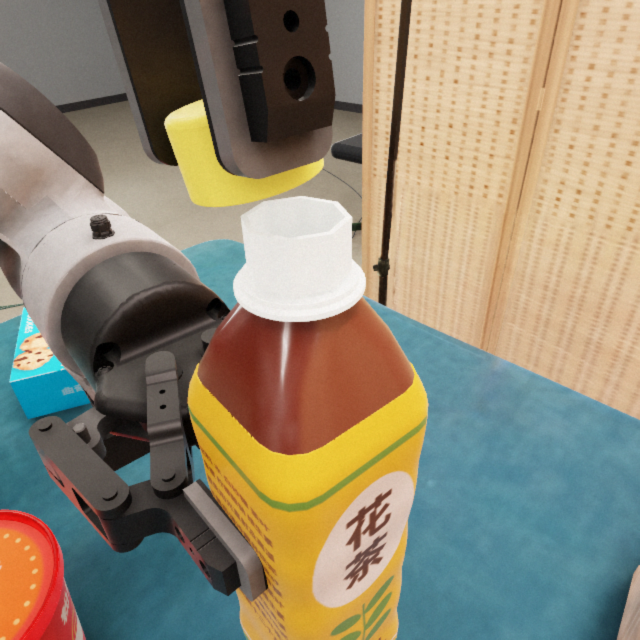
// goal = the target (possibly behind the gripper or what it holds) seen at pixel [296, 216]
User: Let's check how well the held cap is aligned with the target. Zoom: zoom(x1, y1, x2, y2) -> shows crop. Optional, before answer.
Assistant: zoom(100, 60, 430, 390)
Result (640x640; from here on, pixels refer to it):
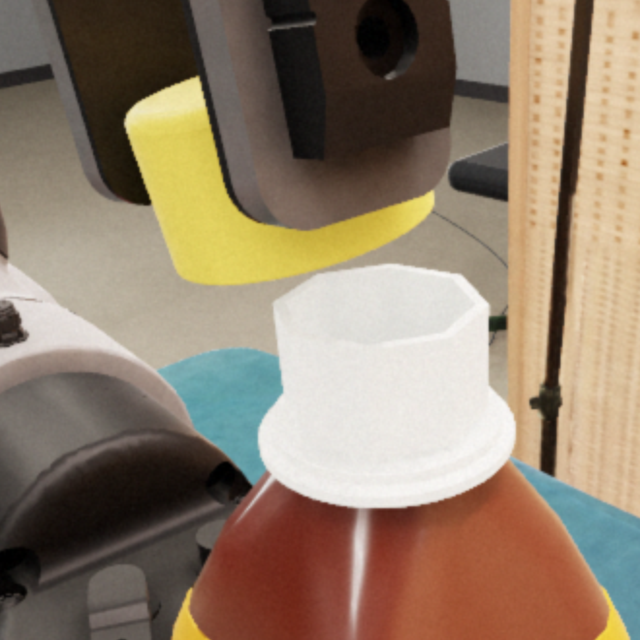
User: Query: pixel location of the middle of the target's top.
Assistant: (380, 302)
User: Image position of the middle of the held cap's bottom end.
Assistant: (305, 231)
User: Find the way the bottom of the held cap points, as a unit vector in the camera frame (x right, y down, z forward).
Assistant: [0.22, 0.82, 0.53]
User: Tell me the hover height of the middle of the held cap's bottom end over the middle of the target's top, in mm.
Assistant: 7.9
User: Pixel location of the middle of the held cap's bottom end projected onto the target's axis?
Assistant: (376, 237)
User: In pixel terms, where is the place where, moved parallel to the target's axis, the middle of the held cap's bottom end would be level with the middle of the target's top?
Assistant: (311, 295)
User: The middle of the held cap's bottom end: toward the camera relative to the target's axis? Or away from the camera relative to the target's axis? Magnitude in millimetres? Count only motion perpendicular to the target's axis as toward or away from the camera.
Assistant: 3.6 mm away
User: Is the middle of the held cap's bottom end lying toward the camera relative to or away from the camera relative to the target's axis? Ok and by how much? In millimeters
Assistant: 3.6 mm away
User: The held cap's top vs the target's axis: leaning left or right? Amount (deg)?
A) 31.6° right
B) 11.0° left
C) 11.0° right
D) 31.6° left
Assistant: B
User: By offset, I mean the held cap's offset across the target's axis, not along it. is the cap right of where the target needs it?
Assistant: no
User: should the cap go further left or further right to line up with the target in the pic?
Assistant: further right
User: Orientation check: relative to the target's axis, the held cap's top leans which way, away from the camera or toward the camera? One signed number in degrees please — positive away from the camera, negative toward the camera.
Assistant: 2.7
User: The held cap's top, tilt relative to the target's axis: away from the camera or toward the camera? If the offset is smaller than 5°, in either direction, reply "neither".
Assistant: neither
